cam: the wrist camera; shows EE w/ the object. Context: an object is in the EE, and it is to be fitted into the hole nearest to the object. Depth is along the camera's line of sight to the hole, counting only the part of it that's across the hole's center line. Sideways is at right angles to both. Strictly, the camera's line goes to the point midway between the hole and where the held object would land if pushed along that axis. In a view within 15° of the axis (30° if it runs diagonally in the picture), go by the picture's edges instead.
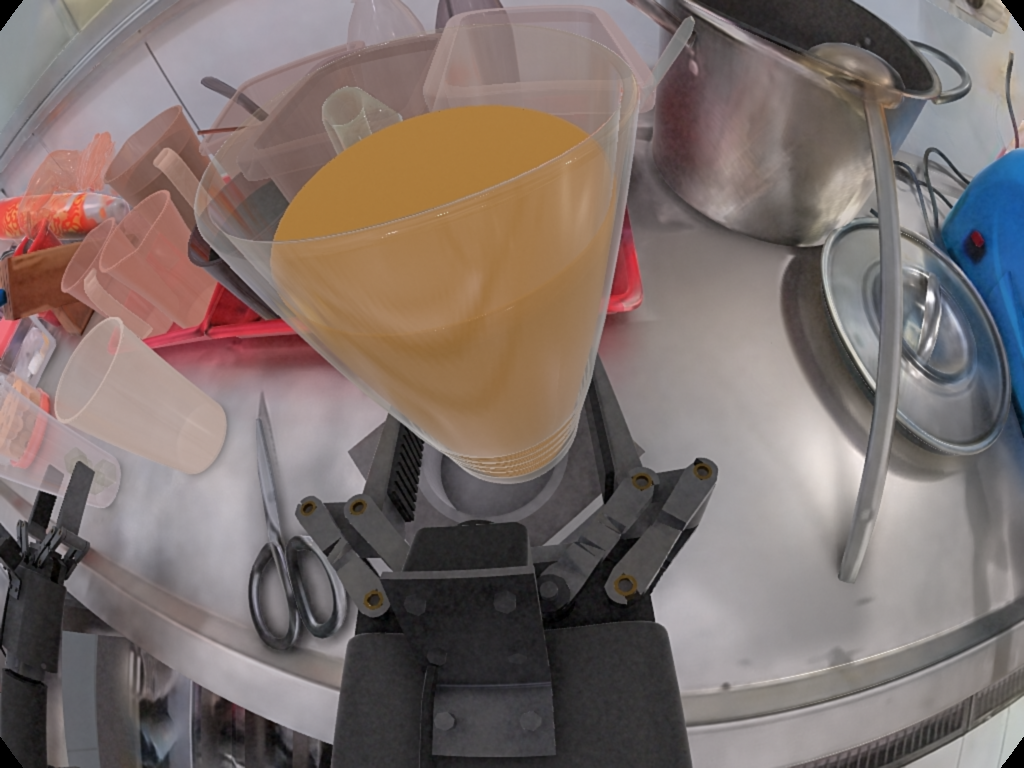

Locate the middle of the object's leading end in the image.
[509, 419]
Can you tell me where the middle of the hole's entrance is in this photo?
[487, 447]
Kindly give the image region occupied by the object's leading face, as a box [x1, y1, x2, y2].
[445, 362, 576, 484]
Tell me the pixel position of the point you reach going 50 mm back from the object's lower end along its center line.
[492, 369]
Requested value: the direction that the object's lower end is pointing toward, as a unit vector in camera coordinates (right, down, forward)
[0.13, 0.45, 0.88]
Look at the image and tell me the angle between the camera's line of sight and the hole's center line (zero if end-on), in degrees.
21.3 deg
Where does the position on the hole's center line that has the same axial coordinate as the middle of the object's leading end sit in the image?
[481, 437]
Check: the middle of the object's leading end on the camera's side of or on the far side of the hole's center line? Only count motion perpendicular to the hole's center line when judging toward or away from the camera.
far side
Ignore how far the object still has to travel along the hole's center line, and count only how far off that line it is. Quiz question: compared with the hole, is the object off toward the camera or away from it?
Away from it
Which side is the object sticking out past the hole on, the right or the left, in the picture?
right
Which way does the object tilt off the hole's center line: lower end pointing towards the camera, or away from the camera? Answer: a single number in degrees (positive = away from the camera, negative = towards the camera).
0.0
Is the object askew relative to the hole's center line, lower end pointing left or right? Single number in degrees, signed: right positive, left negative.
-0.7
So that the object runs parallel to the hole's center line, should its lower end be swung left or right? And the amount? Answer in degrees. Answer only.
right, 0.7 deg
